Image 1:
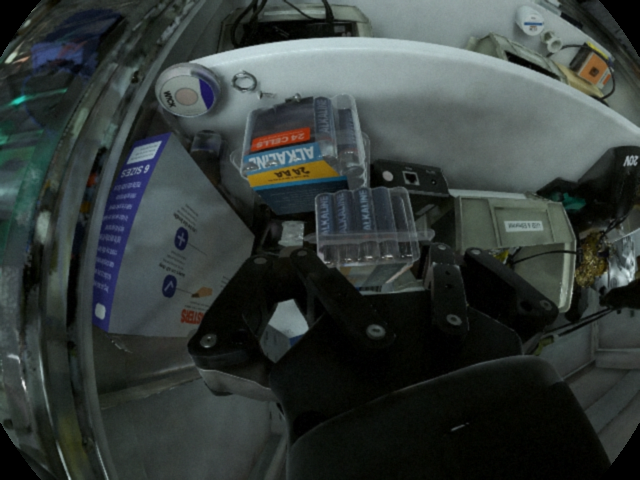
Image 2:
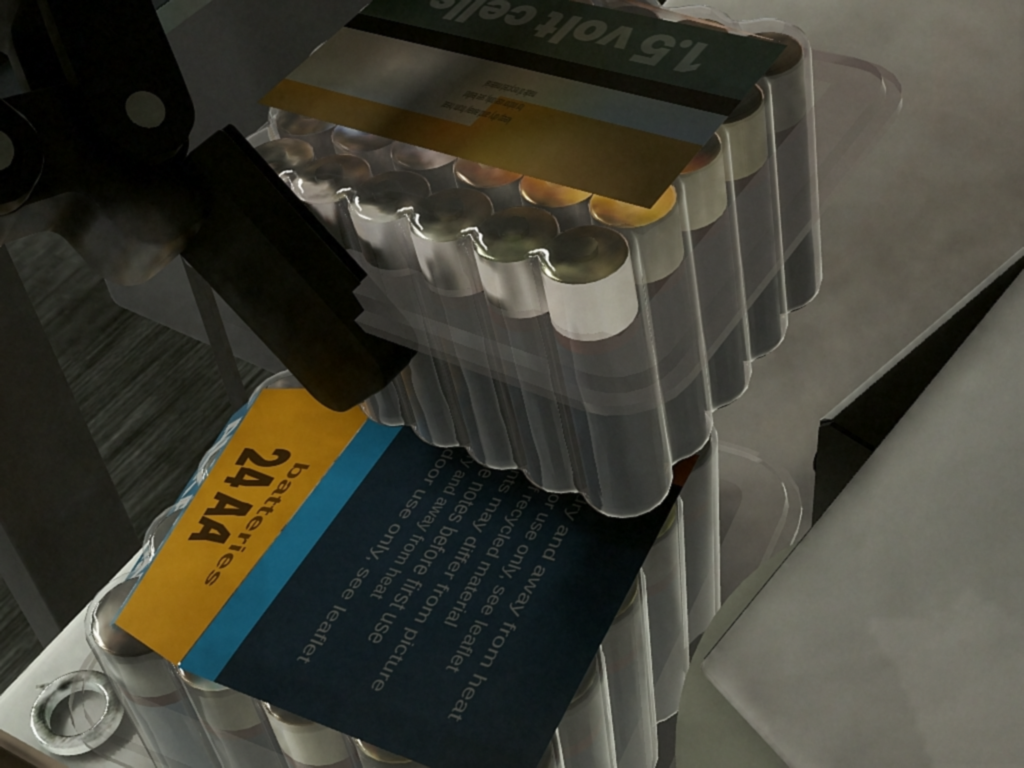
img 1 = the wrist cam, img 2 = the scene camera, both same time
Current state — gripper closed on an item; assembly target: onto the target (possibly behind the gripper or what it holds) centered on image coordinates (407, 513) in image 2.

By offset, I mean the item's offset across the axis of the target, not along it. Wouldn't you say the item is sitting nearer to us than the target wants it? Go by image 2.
No

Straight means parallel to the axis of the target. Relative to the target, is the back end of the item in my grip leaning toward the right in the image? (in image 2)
No

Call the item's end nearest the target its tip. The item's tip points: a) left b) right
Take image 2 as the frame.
b

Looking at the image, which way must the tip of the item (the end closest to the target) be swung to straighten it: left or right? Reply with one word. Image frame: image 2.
left

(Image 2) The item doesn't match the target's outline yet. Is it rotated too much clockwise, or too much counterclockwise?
It's rotated too much clockwise.

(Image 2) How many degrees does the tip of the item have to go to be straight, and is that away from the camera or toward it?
2.9°, away from the camera

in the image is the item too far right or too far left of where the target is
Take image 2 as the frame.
too far right

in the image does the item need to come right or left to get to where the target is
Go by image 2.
left

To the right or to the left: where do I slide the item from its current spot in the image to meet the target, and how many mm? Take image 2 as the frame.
To the left, 25.3 mm
